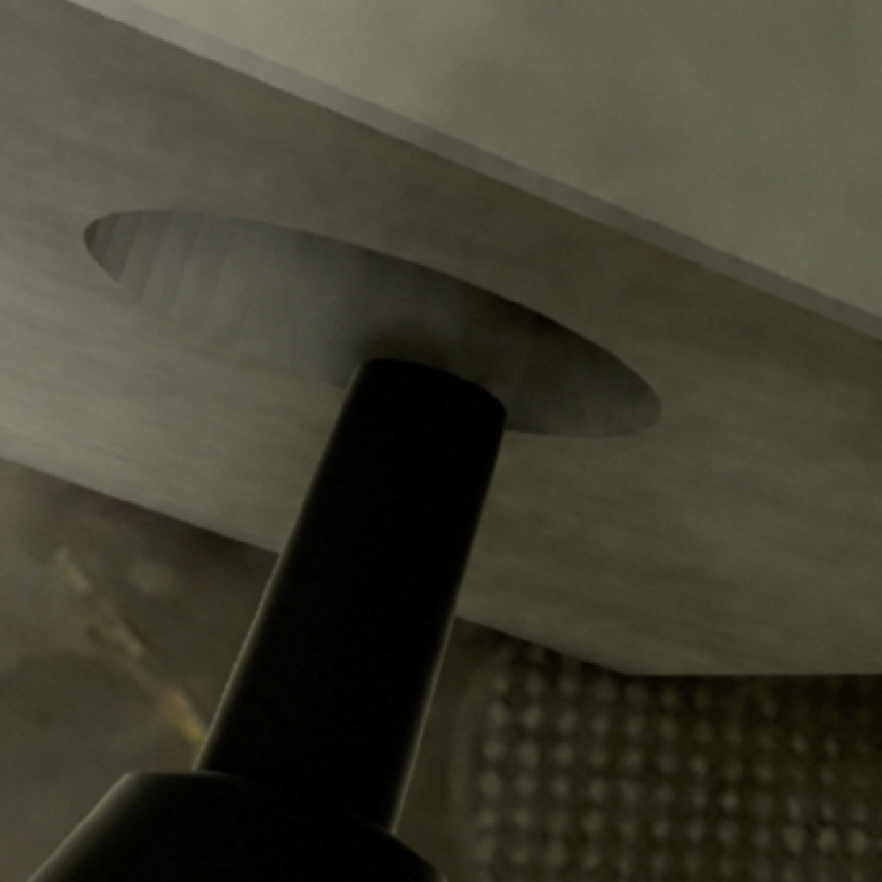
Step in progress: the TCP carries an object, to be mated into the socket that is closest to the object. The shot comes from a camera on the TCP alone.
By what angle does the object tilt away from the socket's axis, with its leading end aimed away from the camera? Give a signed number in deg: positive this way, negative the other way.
6

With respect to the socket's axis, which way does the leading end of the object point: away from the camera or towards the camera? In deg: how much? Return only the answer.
6° away

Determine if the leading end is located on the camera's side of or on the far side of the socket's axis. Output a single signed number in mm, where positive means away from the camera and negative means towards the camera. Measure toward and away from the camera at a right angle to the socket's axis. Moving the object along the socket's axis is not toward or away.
0

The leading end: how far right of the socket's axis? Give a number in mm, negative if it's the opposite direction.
3

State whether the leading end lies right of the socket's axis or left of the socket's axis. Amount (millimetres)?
3 mm right

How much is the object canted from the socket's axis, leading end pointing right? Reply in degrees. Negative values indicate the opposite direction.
1

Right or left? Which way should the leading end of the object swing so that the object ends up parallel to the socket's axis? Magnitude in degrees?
1° left
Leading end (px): x=431, y=394
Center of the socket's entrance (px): x=373, y=333
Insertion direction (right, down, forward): [0.27, -0.92, 0.29]
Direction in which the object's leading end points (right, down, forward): [0.28, -0.88, 0.39]
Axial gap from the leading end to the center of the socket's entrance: 2 mm
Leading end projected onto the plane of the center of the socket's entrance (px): x=443, y=358
